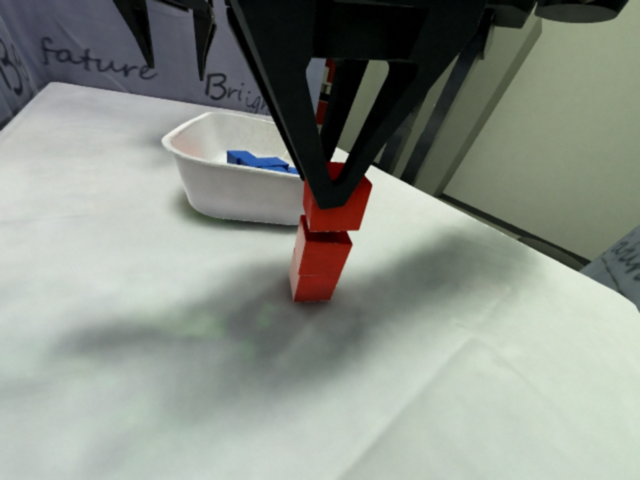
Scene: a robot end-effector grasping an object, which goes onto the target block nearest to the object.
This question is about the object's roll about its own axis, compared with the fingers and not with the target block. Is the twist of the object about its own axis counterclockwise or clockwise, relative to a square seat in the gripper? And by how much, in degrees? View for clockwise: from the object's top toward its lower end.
Clockwise, 8 degrees

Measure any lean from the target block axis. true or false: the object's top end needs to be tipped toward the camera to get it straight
false

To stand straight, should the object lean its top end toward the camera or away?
away

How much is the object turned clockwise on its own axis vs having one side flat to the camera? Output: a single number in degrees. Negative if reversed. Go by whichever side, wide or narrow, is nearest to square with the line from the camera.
-18

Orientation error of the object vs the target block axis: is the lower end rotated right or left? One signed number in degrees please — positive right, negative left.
6

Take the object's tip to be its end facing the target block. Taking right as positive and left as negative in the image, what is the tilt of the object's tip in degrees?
6°
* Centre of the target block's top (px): [325, 228]
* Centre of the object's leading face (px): [329, 217]
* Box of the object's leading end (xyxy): [302, 204, 359, 232]
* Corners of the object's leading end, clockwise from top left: [302, 204], [345, 205], [359, 231], [309, 232]
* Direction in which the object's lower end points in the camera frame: [-0.12, 0.77, 0.63]
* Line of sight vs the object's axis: 57 degrees
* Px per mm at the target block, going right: 1.5
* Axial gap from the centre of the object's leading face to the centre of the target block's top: 9.0 mm
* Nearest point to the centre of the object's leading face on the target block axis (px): [329, 217]
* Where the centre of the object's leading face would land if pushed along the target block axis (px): [326, 228]
